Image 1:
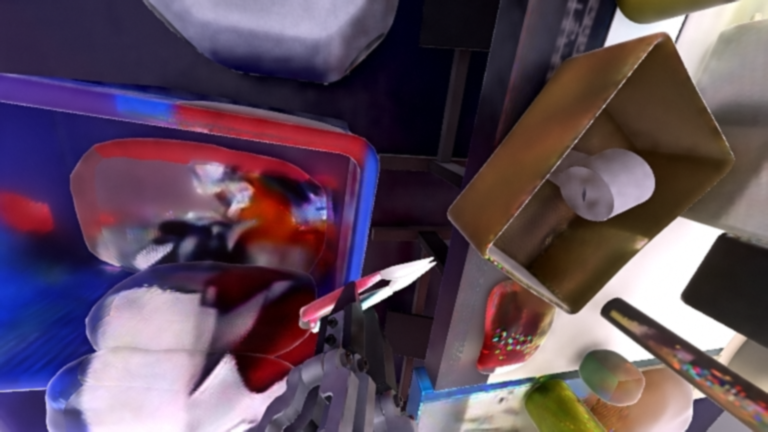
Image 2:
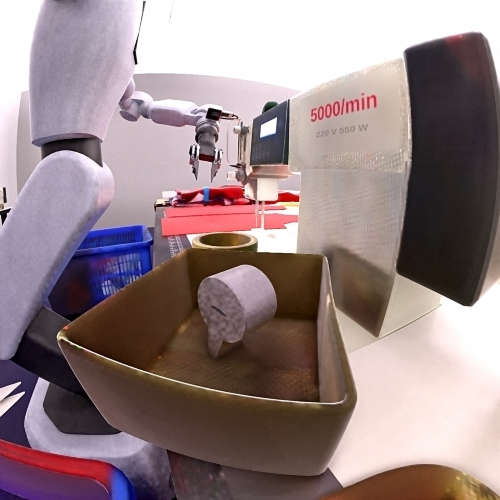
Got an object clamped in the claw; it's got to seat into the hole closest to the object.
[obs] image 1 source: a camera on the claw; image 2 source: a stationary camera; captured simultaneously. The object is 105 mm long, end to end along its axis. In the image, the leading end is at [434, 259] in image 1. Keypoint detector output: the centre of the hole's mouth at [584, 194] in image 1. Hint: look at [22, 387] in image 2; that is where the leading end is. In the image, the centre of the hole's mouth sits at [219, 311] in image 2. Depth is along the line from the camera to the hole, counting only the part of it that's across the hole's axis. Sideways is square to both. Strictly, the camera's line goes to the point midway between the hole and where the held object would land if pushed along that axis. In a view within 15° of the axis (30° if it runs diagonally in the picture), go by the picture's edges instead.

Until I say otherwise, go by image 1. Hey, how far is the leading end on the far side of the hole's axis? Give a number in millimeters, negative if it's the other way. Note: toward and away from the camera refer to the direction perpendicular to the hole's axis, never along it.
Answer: -2.5

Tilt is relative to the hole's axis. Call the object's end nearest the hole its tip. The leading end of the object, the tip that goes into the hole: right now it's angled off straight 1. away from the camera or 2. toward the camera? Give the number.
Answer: 2

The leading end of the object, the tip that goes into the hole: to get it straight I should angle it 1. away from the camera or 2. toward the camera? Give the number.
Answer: 1

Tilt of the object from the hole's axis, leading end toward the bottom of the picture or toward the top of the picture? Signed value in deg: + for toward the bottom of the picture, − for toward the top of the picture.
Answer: 0
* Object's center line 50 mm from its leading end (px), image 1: [368, 292]
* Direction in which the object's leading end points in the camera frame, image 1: [0.87, -0.46, -0.15]
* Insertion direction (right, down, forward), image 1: [0.91, -0.42, 0.02]
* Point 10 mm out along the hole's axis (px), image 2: [205, 317]
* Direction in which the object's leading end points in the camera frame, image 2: [0.56, -0.35, 0.75]
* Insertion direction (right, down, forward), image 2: [0.66, -0.20, 0.72]
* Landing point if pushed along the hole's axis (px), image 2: [214, 308]
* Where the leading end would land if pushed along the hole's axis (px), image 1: [584, 189]
